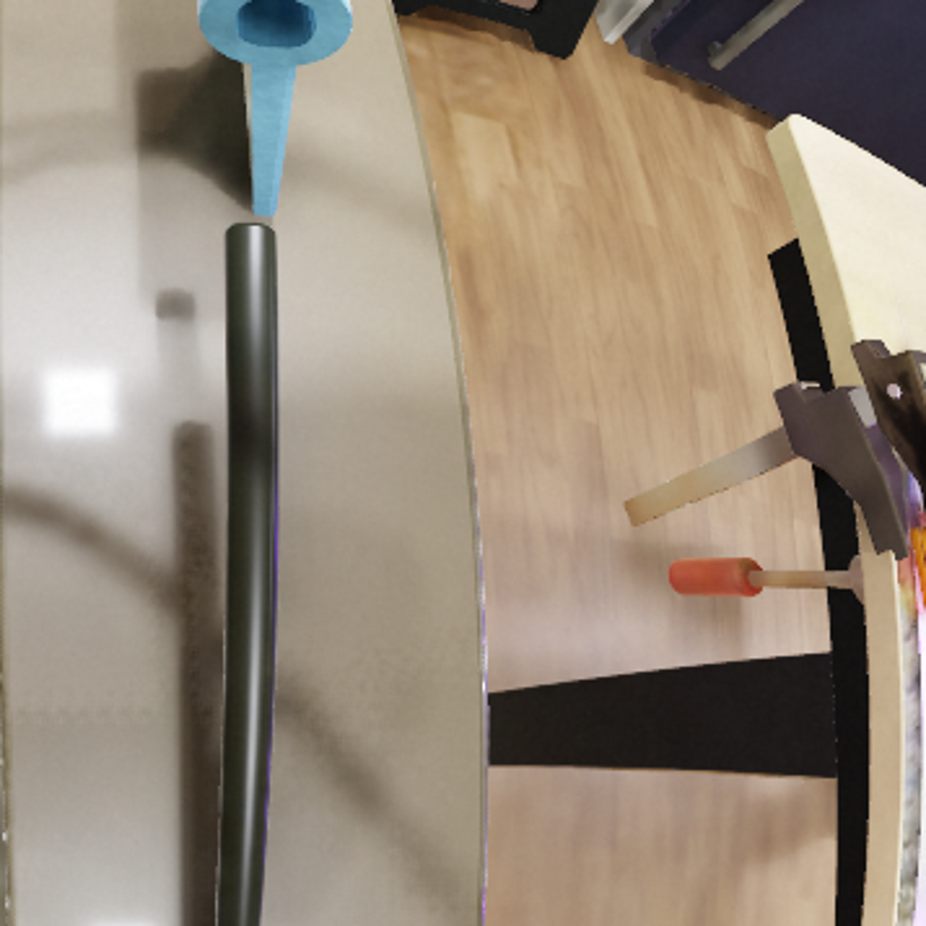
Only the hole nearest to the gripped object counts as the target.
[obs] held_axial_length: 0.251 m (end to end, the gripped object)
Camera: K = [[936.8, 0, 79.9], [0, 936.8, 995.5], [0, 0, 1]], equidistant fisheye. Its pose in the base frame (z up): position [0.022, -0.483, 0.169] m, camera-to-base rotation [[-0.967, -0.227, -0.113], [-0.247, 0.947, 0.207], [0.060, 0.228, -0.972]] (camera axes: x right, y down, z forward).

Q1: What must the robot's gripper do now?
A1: Tilt the gripped object's tail end 8° toward the camera, pivoting on its leading end. Shift the gripped object 6.4 mm right and 14.6 mm toward the camera. Then guide it straight in.
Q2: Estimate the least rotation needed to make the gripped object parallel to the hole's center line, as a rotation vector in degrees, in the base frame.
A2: [8, 2, -1]
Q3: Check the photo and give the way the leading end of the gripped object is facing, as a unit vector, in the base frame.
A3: [0.25, -0.96, 0.14]
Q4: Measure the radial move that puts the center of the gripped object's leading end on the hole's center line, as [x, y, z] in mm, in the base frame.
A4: [-2.2, -0.5, 15.8]
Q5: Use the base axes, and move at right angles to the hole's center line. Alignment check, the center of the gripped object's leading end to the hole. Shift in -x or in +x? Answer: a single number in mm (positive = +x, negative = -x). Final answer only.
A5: -2.2
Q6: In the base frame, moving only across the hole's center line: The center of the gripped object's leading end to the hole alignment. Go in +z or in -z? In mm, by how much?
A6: +z, 15.8 mm
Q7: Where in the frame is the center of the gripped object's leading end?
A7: (249, 228)
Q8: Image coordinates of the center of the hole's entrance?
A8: (276, 23)
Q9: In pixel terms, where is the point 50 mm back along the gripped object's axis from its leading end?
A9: (252, 533)
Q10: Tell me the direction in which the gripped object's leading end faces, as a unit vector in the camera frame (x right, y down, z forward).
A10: [0.00, -0.93, -0.36]
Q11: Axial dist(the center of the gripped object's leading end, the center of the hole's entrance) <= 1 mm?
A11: no
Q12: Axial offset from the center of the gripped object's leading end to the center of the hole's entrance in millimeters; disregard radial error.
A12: 33.3 mm
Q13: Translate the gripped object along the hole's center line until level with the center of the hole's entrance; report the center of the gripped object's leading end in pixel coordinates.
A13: (240, 80)
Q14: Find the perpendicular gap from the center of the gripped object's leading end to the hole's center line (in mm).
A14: 16.0 mm
